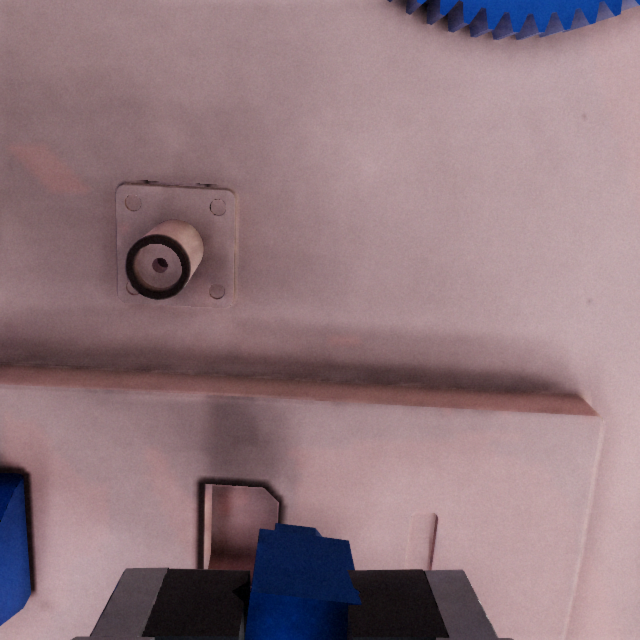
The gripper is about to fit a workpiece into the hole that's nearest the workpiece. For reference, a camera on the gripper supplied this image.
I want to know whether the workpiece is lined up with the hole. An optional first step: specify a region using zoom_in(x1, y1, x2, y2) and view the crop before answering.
zoom_in(160, 310, 490, 640)
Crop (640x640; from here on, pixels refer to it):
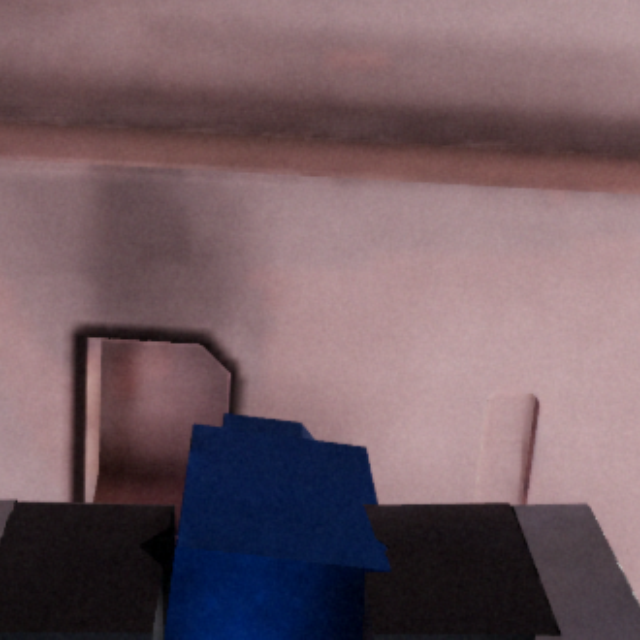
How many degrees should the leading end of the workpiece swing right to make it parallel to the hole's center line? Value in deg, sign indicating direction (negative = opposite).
-1
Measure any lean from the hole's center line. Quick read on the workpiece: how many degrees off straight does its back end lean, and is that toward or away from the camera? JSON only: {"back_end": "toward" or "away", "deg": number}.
{"back_end": "toward", "deg": 10}
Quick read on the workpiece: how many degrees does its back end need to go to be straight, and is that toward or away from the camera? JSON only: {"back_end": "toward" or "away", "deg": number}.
{"back_end": "away", "deg": 10}
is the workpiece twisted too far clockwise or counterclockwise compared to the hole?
clockwise
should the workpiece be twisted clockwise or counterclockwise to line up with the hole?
counterclockwise
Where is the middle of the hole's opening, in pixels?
(155, 453)
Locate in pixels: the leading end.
(262, 526)
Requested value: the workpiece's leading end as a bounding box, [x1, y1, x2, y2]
[196, 413, 324, 634]
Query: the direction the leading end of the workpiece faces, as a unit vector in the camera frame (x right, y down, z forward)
[-0.03, -0.10, 0.99]
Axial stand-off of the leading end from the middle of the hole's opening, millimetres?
9 mm
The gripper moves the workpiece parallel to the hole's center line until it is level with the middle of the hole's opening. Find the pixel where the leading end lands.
(263, 454)
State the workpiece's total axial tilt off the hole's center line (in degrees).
10°
